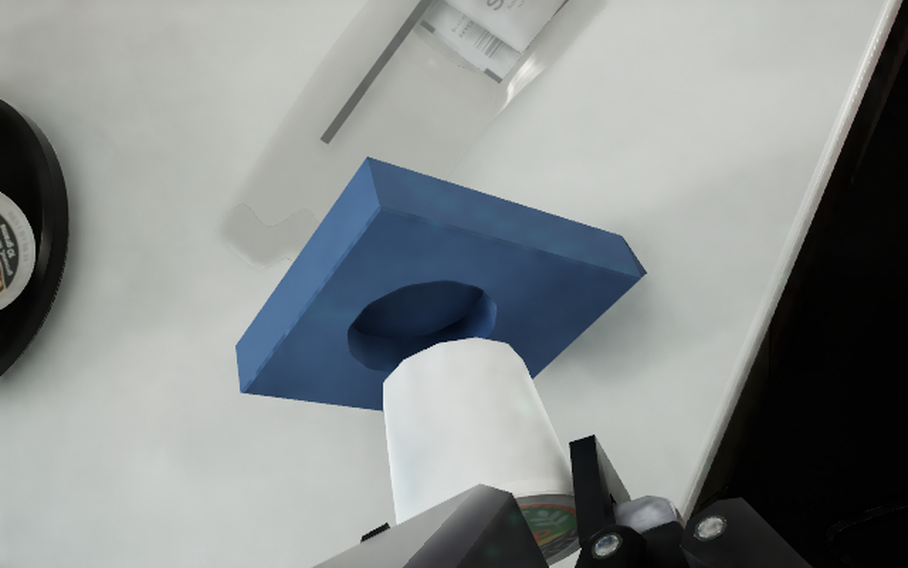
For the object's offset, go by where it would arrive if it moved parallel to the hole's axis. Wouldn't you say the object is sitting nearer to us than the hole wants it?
No
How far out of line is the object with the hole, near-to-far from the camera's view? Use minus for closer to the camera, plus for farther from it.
+6.2 mm
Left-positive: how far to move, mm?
4.1 mm
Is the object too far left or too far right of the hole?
right
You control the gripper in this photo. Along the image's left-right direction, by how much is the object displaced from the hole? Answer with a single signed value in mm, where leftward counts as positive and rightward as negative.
-4.1 mm
